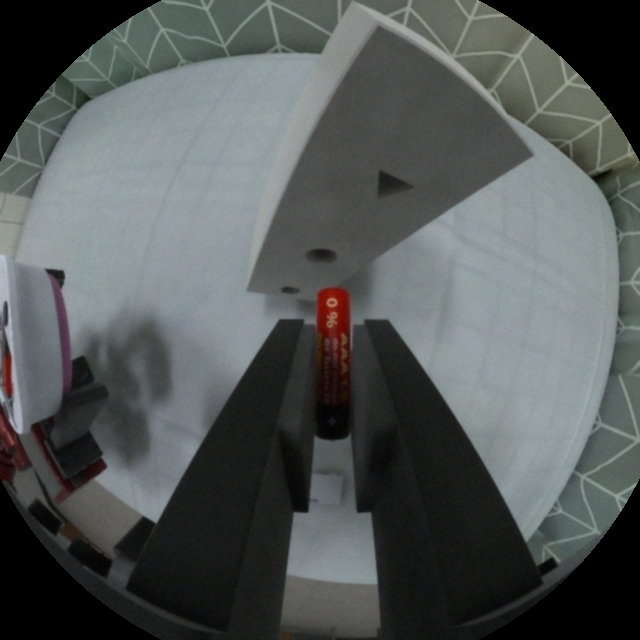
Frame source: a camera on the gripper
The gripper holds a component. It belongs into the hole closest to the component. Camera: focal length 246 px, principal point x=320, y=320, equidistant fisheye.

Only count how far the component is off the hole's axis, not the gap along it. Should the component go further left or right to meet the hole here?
left

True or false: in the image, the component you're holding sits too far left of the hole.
False
